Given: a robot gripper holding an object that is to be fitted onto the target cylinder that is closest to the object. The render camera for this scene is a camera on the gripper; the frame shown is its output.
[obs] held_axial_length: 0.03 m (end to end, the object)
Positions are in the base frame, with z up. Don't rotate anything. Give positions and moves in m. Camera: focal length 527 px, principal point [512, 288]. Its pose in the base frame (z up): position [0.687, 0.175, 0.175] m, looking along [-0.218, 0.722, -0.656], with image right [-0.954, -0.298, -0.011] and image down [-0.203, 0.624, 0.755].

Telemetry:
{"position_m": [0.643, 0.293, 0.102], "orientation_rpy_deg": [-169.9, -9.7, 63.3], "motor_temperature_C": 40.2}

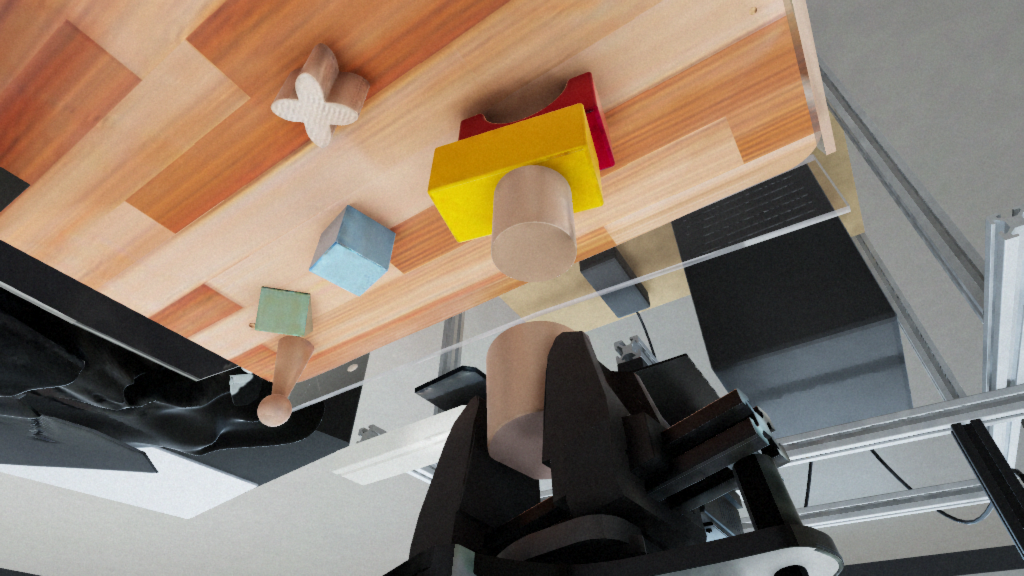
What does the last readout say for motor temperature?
40.2 C
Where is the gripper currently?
[0.643, 0.293, 0.102]
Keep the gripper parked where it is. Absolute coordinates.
[0.643, 0.293, 0.102]
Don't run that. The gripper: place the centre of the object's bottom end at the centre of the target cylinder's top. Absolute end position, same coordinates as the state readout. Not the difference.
[0.644, 0.290, 0.064]
